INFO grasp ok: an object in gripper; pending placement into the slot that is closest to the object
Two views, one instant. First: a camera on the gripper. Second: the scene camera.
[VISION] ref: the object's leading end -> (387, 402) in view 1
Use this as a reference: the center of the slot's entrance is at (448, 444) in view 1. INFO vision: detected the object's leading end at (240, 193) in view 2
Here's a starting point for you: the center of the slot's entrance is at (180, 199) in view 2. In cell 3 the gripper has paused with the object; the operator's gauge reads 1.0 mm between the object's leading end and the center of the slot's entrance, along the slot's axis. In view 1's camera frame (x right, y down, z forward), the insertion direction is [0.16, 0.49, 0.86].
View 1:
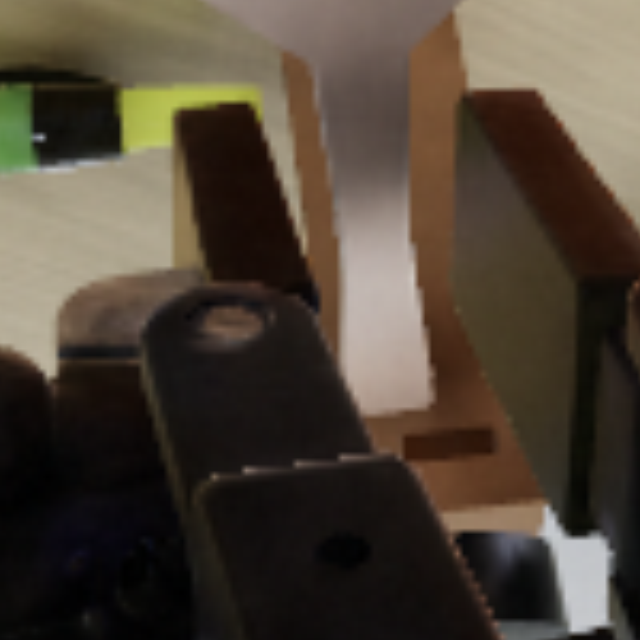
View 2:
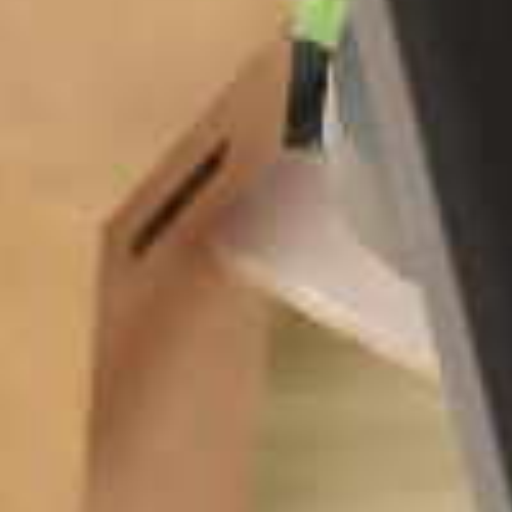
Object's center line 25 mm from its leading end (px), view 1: (382, 342)
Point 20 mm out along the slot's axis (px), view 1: (450, 399)
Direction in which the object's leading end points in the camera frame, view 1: [0.16, 0.48, 0.86]
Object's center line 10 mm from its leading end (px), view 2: (350, 258)
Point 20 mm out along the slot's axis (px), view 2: (402, 330)
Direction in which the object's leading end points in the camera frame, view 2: [-0.81, -0.49, 0.32]
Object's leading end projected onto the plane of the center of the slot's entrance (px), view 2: (229, 187)
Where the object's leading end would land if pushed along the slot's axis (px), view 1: (387, 404)

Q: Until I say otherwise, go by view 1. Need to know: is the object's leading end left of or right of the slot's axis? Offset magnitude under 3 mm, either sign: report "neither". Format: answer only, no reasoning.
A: Left

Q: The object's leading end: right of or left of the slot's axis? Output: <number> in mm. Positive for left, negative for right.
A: +7.6

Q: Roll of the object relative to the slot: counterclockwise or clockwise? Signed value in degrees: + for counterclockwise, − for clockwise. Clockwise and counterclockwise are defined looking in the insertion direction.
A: 0

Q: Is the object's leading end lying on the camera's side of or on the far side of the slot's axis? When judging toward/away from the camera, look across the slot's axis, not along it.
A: Far side

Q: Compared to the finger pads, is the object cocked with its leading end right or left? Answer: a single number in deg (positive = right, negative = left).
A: +10

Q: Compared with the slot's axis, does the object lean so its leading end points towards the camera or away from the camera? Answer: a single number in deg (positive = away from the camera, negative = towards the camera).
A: 0

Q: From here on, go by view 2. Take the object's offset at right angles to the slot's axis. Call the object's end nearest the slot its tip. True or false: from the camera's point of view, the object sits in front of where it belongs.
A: False
